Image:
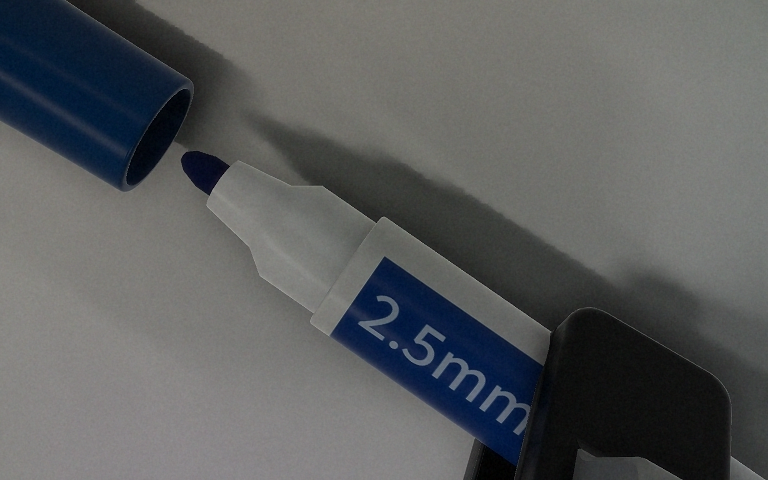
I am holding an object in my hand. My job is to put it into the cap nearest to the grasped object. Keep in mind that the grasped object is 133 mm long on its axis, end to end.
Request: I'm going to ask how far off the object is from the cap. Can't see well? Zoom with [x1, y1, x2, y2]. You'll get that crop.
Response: [60, 50, 400, 390]
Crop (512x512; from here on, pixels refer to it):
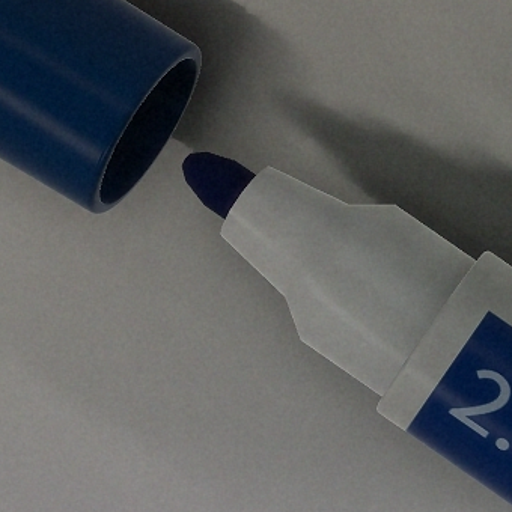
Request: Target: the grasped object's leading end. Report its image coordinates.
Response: [184, 158]
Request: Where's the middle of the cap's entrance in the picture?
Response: [149, 131]
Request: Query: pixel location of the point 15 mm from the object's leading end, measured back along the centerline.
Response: [338, 265]
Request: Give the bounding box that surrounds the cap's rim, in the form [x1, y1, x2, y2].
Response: [100, 59, 195, 203]
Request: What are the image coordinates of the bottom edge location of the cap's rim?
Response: [104, 203]
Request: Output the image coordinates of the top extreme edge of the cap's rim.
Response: [193, 60]
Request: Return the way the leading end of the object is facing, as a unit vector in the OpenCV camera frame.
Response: [-0.82, -0.57, 0.02]
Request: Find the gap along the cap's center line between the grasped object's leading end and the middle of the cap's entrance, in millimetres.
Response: 4.2
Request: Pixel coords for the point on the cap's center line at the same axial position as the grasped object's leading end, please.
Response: [193, 158]
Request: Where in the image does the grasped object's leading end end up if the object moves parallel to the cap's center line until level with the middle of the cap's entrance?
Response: [139, 131]
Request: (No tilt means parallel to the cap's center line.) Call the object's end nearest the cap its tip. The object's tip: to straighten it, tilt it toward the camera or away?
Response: Toward, by 2°.
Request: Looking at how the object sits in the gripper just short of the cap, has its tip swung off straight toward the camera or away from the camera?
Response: Its tip has swung 2° away from the camera.
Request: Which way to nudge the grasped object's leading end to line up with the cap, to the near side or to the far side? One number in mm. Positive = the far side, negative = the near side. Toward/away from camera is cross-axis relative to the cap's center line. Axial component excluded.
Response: +2.8
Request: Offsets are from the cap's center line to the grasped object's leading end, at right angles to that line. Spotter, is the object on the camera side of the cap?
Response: Yes
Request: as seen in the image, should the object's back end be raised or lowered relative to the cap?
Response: it should be raised.
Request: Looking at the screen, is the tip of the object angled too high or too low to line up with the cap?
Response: Too high
